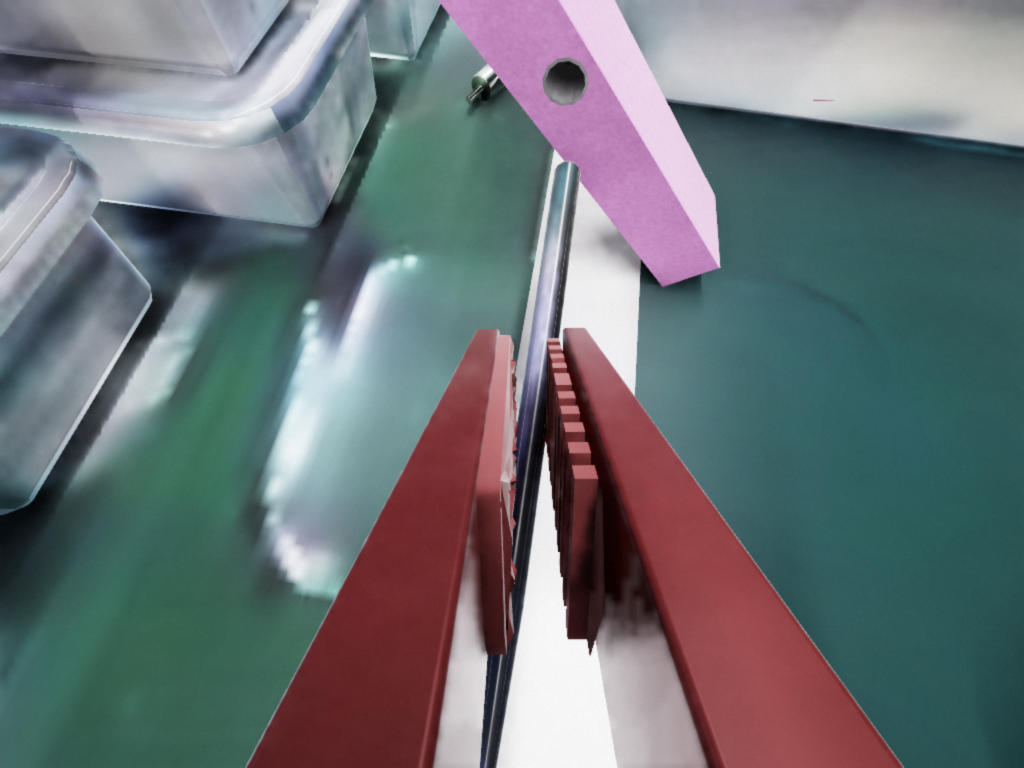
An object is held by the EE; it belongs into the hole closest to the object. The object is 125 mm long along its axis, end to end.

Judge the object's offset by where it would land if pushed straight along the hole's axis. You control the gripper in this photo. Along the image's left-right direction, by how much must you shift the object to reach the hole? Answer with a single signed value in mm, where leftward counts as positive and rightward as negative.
+3 mm

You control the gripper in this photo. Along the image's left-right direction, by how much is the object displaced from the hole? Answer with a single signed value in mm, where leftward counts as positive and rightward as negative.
-3 mm

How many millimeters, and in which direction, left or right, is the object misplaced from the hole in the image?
3 mm, right

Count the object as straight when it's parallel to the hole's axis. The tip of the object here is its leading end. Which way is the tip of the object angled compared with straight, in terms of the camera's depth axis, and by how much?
Toward the camera, 12°

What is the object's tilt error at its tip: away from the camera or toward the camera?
The tip is off by 12° toward the camera.

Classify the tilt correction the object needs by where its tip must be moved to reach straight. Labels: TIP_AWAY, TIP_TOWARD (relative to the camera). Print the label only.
TIP_AWAY

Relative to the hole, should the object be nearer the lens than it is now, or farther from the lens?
Nearer

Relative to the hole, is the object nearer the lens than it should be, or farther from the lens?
Farther
